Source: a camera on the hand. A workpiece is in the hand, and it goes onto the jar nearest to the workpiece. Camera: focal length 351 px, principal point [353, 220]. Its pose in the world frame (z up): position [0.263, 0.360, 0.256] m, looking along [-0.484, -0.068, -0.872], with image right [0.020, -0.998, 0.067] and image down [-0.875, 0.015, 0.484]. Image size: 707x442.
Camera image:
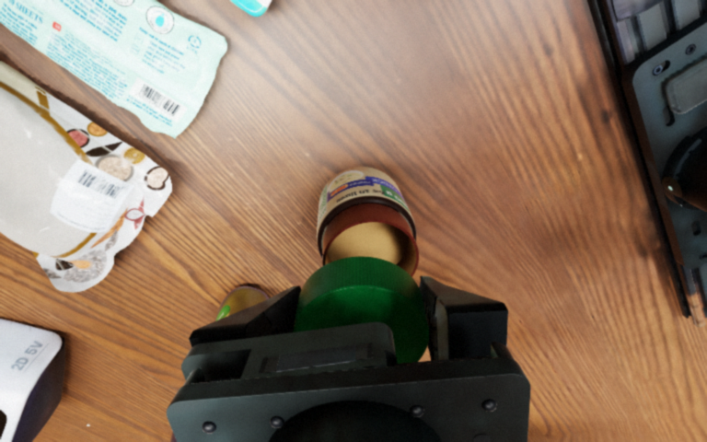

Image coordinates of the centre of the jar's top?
[371, 261]
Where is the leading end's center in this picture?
[360, 307]
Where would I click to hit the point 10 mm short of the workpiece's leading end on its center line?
[360, 320]
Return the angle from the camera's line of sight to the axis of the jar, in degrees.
36.3°
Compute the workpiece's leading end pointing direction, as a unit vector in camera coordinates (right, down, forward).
[0.00, -0.48, 0.88]
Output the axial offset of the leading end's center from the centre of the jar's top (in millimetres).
29.4 mm
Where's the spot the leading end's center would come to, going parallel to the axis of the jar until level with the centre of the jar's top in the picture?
[356, 274]
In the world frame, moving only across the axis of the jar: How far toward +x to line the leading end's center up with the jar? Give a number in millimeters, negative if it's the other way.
9.3
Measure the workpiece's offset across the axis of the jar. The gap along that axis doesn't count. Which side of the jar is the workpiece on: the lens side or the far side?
the far side
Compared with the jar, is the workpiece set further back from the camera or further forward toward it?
Further back
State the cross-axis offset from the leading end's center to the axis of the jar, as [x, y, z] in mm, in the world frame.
[9.3, -8.8, 0.0]
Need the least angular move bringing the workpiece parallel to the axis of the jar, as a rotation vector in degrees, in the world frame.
[4, -1, 0]
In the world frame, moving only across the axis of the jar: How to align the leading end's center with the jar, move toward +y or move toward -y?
-y
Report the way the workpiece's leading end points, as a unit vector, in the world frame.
[-0.01, -0.07, -1.00]
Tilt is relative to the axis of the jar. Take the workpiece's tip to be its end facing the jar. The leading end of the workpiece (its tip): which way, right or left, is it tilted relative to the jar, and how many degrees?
Right, 3.7°
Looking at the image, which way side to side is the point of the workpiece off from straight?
Right
